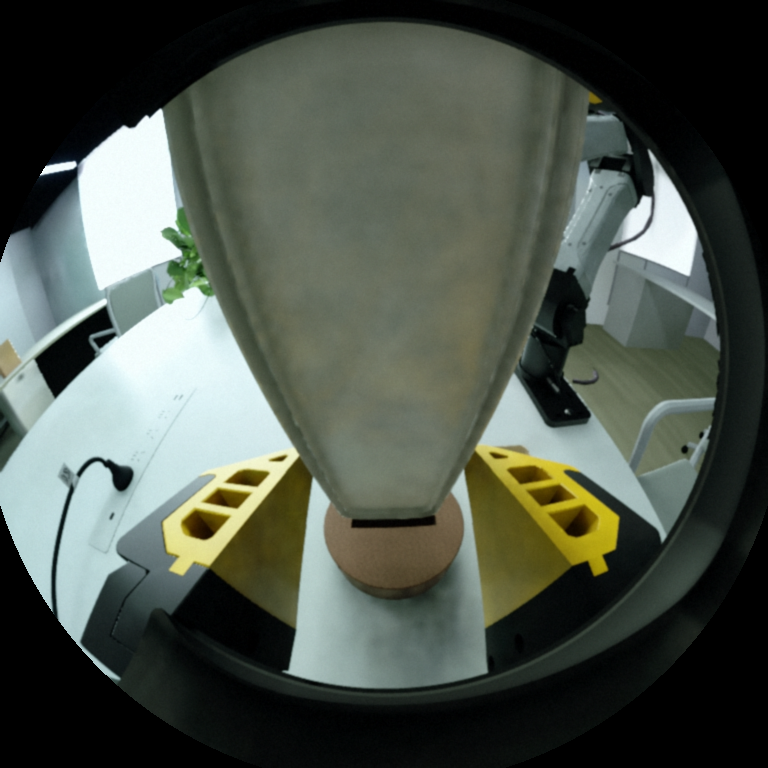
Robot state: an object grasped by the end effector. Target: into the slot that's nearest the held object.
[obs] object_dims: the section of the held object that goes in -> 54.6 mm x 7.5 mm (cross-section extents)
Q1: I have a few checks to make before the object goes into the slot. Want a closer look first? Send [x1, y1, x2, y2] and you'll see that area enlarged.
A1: [120, 120, 570, 570]
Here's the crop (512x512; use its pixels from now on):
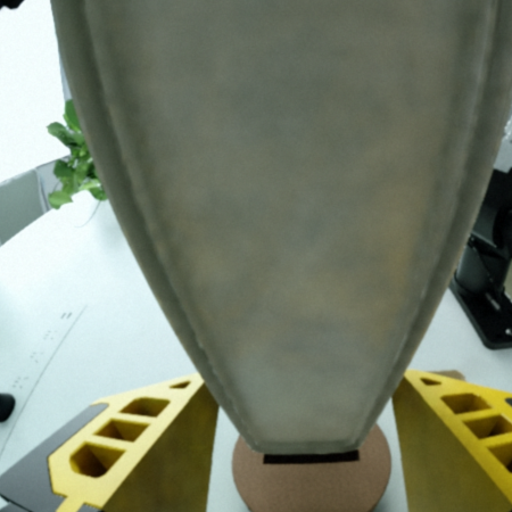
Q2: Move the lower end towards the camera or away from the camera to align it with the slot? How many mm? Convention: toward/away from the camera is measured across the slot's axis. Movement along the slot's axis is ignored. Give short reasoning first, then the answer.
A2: Lower end at [306, 447], slot at [311, 457]
Gap along the axis ≈ 20.2 mm
Pushed straight in, it lands at [307, 463]
Its miss has a component of 5.9 px towards the camera
Scale that way ≈ 1.52 px/mm
Offset = 5.9 / 1.52 = 3.9 mm
Answer: away, 3.9 mm
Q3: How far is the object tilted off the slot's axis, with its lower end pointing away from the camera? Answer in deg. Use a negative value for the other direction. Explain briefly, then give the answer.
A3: If it were straight, the object would be seen about 27° from end-on
It's seen about 13° from end-on
Its back end leans 27 - 13 = 14° towards the camera, so its lower end points away from the camera
Answer: 14
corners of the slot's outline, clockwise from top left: [263, 451], [358, 447], [360, 460], [262, 464]
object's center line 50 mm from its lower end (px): [305, 417]
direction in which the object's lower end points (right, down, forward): [0.02, 0.64, 0.76]
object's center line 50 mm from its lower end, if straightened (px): [303, 390]
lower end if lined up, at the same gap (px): [311, 441]
